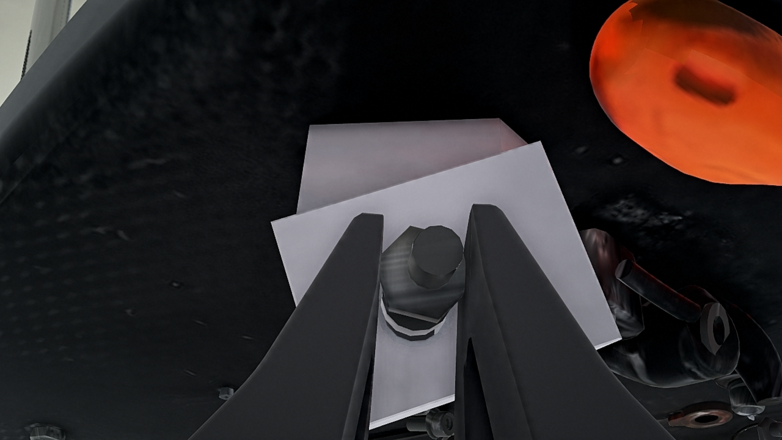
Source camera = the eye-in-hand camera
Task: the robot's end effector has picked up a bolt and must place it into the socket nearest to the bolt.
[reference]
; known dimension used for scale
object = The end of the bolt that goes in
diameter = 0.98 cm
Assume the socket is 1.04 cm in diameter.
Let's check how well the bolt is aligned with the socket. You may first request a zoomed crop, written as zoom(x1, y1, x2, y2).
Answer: zoom(320, 240, 480, 400)
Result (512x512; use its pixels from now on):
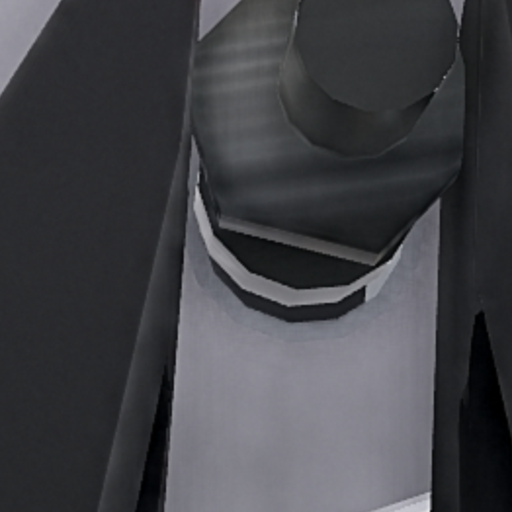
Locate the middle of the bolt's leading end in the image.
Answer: [300, 201]
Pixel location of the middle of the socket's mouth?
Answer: [302, 221]
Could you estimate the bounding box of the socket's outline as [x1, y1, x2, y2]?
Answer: [200, 122, 405, 321]
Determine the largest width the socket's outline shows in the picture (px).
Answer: 206 px
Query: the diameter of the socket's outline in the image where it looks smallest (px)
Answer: 198 px
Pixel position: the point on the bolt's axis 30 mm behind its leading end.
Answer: [365, 48]
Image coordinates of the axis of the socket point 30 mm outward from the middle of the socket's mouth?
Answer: [358, 83]
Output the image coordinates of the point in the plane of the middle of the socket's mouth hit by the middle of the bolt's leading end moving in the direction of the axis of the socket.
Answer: [283, 247]
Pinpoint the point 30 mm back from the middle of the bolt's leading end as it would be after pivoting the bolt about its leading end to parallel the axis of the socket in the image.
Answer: [362, 37]
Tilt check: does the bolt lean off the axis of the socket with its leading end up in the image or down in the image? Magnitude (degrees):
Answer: up, 1°
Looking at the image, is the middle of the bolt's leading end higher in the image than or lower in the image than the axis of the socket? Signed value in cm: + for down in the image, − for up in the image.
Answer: 0.13
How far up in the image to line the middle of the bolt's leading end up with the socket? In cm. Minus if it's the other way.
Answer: 0.13
